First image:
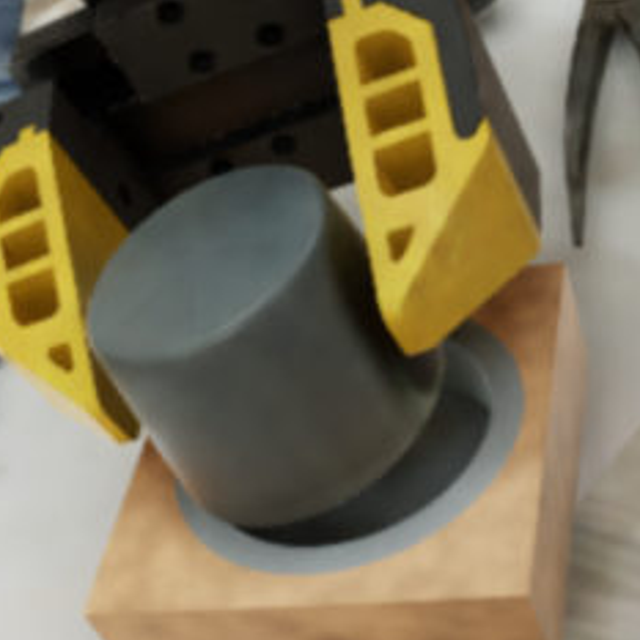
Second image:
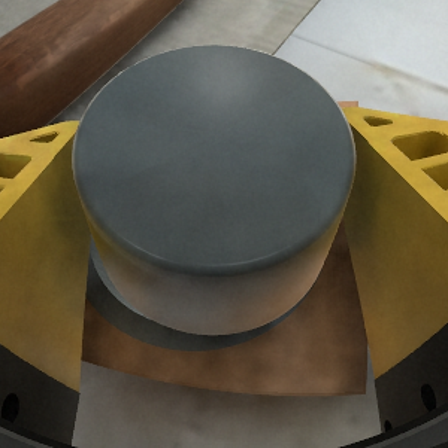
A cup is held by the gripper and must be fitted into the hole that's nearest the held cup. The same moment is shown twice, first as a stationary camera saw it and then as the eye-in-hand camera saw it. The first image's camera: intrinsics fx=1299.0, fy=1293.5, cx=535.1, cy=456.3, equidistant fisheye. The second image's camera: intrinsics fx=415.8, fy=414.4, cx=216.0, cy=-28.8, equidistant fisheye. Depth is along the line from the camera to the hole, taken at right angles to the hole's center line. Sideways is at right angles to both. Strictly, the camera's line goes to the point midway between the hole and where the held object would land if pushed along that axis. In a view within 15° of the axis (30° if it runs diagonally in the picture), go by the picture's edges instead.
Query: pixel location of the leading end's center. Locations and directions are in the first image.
[308, 406]

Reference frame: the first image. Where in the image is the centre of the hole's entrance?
[344, 428]

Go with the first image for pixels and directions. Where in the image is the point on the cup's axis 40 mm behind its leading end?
[208, 268]

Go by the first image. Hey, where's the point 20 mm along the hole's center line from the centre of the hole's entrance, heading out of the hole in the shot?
[312, 356]

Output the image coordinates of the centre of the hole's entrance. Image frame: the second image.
[193, 221]

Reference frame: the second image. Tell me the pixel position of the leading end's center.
[213, 226]

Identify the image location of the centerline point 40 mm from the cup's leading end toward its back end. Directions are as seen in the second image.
[214, 146]

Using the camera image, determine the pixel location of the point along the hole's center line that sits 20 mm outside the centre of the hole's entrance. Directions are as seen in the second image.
[177, 193]

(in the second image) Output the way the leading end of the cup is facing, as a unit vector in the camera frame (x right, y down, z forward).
[-0.01, 0.84, 0.54]

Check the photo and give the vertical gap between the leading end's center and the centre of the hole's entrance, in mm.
4.7 mm

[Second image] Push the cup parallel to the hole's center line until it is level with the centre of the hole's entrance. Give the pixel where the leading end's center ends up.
[215, 231]

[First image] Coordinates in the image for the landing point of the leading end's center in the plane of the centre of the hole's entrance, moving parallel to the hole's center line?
[316, 422]

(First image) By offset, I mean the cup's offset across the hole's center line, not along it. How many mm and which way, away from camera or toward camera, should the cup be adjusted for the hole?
5.2 mm toward the camera.

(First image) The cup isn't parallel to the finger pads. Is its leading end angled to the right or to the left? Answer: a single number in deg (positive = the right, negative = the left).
+3

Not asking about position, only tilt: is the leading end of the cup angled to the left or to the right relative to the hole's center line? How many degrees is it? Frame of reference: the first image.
right, 9°

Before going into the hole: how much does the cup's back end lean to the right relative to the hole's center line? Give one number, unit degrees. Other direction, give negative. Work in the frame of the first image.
-9
